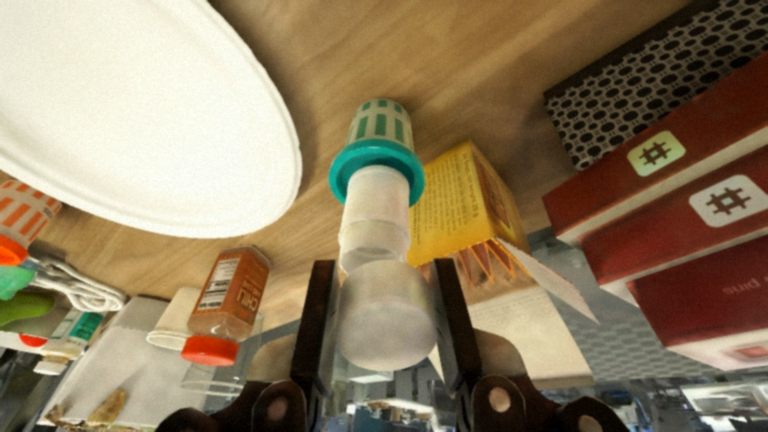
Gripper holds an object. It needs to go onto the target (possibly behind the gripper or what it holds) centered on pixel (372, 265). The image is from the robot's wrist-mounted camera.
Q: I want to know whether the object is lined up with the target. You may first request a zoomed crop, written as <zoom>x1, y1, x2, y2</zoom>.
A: <zoom>290, 180, 510, 400</zoom>
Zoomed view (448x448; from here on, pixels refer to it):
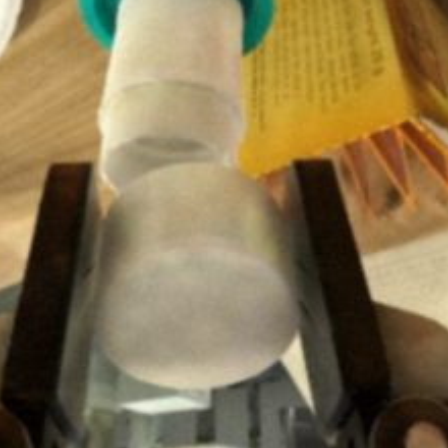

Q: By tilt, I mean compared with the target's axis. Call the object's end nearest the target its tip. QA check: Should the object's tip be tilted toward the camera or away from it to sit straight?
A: The tip should be tilted 21° toward the camera.

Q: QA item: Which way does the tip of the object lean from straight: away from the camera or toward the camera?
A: The tip leans 21° away from the camera.

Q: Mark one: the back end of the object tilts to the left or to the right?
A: right

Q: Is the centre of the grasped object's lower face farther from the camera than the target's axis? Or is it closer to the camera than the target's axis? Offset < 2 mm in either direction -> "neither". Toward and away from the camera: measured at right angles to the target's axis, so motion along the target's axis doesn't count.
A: Closer

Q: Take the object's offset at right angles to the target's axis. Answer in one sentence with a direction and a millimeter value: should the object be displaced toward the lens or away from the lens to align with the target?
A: It should be displaced 10 mm away from the lens.

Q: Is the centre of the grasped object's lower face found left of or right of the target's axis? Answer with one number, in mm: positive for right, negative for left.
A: +6
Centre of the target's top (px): (168, 174)
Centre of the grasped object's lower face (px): (193, 233)
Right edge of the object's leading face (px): (283, 235)
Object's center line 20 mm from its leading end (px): (197, 329)
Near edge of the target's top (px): (168, 135)
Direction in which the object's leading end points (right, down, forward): [-0.02, -0.50, 0.87]
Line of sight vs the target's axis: 60 deg
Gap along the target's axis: 17 mm
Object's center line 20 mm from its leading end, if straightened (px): (189, 351)
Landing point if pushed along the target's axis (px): (196, 151)
